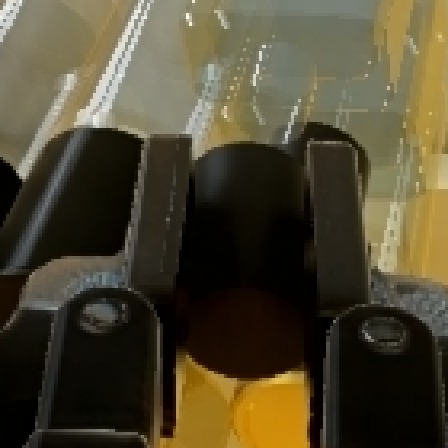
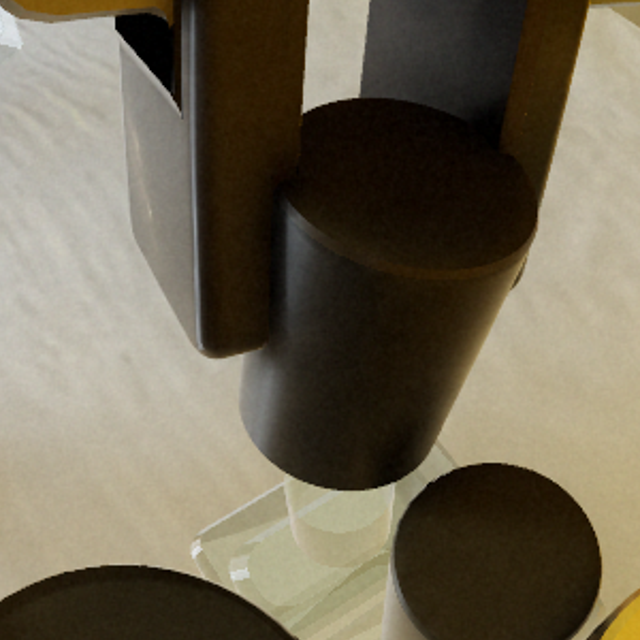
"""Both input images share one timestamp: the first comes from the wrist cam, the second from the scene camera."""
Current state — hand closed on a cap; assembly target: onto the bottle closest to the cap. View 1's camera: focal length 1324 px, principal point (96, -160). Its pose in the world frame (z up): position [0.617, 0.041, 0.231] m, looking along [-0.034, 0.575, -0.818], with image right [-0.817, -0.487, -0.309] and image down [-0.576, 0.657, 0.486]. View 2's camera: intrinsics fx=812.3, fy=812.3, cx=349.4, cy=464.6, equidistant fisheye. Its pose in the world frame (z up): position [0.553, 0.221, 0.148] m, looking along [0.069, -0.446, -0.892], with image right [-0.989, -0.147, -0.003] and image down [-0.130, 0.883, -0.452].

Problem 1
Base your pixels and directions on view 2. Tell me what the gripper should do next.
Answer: Swing the cap's rear end 10.6° left and 4.0° to the near side, pivoting on its leading end. Then slide it straight on.
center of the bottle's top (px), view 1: (268, 114)
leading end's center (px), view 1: (248, 188)
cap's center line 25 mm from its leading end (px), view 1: (245, 321)
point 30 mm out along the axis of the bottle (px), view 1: (227, 249)
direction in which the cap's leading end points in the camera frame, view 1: [0.12, -0.51, 0.85]
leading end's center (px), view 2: (340, 401)
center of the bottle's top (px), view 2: (339, 481)
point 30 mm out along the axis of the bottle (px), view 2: (334, 318)
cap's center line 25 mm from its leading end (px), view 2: (401, 198)
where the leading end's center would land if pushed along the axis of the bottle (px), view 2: (342, 480)
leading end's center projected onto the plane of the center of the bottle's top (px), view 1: (270, 115)
